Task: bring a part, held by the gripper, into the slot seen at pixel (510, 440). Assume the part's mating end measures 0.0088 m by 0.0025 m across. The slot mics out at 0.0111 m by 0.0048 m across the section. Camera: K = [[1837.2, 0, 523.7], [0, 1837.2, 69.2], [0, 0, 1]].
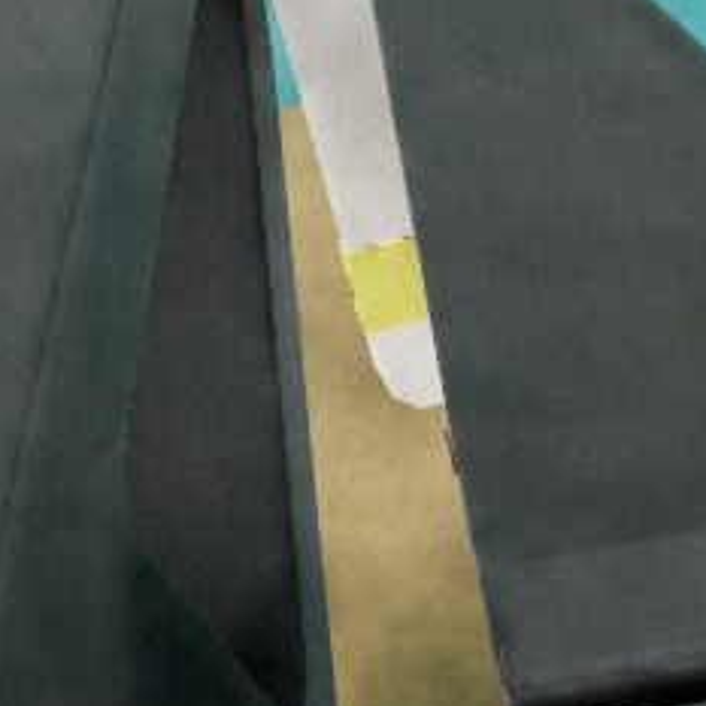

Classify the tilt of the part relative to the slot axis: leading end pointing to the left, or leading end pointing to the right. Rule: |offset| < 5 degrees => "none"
none
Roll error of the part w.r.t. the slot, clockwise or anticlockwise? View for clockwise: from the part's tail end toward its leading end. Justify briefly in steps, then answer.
Across its leading end, its midline runs from (401, 404) to (465, 387)
Matched to the slot, that would run from (401, 402) to (465, 390)
So it's rolled about 6° anticlockwise
Answer: Anticlockwise
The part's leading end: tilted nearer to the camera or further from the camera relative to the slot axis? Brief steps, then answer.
If it were straight, the part would be seen about 41° from end-on
It's seen about 44° from end-on
Its tail end leans 44 - 41 = 3° further from the camera, so its leading end points nearer to the camera
Answer: Nearer
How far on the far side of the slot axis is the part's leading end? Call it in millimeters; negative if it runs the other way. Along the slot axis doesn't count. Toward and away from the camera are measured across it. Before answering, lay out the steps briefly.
Leading end at (433, 396), slot at (510, 440)
Gap along the axis ≈ 1.8 mm
Pushed straight in, it lands at (437, 409)
Its miss has a component of 49.3 px further from the camera
Scale that way ≈ 9.31 px/mm
Offset = 49.3 / 9.31 = 5.3 mm
Answer: +5.3
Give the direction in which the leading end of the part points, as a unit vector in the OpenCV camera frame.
[0.14, 0.79, 0.60]
